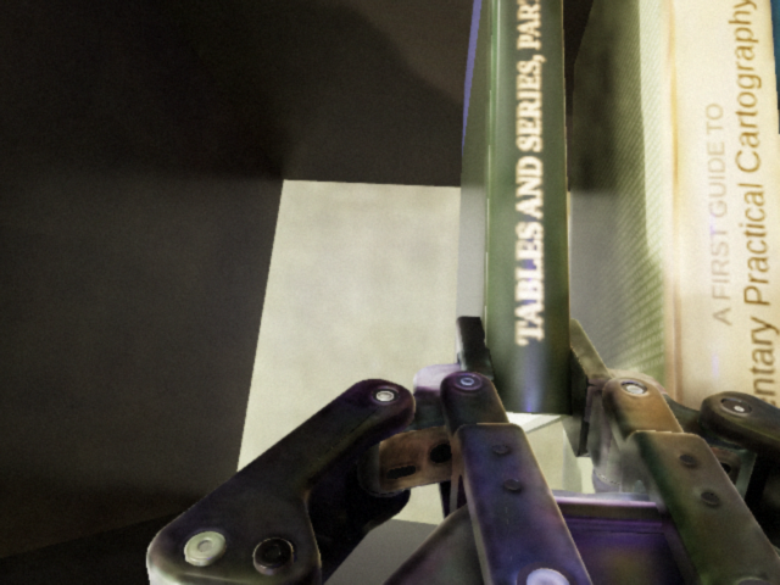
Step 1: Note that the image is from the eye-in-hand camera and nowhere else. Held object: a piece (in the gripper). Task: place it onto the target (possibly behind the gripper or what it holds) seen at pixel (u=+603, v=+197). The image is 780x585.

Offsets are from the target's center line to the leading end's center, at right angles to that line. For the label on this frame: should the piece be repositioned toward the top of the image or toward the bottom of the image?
Bottom
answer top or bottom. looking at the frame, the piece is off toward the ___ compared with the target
top
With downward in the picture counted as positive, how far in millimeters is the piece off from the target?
-8.7 mm
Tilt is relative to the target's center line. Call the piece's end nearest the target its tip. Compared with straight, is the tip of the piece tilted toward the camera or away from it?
The tip is tilted 4° away from the camera.
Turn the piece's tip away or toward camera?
toward
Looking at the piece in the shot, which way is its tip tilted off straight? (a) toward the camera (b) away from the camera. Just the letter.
b
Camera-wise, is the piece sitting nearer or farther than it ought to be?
farther
